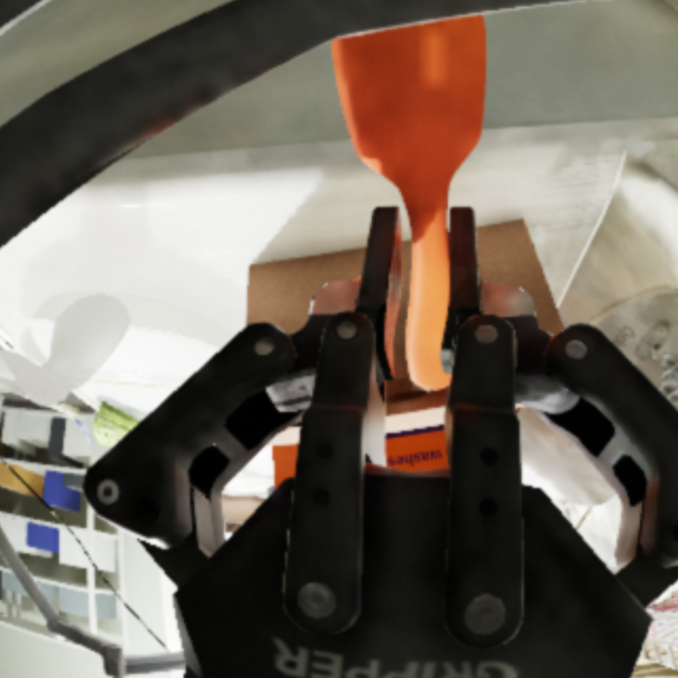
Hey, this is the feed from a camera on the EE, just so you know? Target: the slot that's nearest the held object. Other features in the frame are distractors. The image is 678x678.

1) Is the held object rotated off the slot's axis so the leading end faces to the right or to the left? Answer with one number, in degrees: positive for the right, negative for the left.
-2
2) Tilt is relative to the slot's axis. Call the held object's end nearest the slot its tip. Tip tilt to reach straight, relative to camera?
10° away from the camera.
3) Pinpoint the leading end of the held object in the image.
(437, 383)
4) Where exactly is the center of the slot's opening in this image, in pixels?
(400, 389)
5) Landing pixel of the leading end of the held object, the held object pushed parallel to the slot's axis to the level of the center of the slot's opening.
(438, 385)
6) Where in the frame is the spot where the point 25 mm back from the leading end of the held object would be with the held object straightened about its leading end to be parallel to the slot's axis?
(435, 362)
